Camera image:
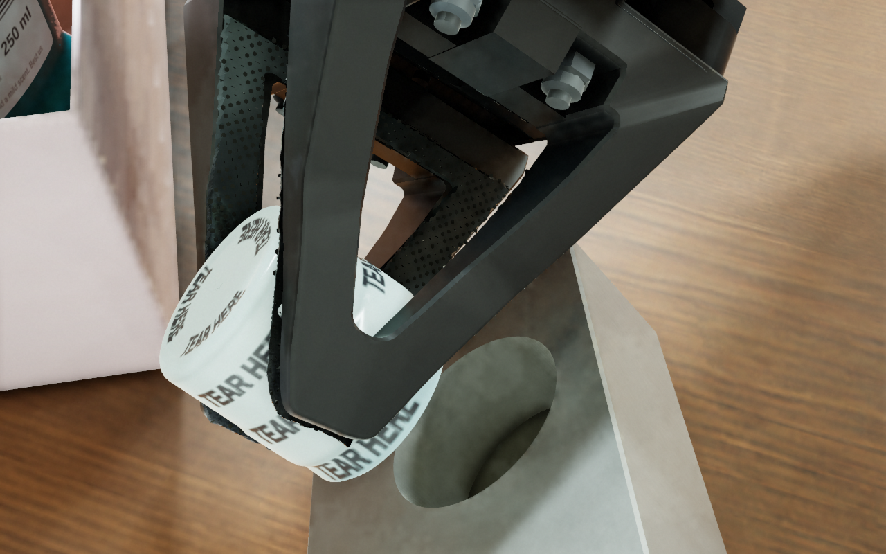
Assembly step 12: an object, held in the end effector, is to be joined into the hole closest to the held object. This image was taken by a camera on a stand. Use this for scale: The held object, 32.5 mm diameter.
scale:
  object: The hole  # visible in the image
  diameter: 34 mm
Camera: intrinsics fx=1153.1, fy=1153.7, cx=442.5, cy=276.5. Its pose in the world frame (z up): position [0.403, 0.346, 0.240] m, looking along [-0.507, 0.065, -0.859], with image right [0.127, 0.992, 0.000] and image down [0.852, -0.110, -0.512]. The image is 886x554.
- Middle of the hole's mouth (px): [472, 418]
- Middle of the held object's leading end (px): [381, 396]
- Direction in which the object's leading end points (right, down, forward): [0.72, 0.55, 0.42]
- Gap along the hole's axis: 14.4 mm
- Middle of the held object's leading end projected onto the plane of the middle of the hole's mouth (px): [438, 446]
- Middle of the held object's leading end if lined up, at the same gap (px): [416, 366]
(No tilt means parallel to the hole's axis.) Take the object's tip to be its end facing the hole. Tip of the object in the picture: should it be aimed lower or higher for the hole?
lower
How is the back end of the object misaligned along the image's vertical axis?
Tilted down
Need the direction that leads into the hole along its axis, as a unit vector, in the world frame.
[0.38, 0.58, -0.72]
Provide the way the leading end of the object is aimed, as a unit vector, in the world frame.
[0.34, 0.69, -0.64]
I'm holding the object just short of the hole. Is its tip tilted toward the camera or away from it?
Toward the camera.
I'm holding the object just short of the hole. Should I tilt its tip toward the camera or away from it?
Away from the camera.
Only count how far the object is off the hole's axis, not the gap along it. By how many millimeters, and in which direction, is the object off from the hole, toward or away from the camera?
1.9 mm away from the camera
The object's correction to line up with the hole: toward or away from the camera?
Toward
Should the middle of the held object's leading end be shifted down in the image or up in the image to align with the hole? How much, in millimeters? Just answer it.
Up, 7.2 mm
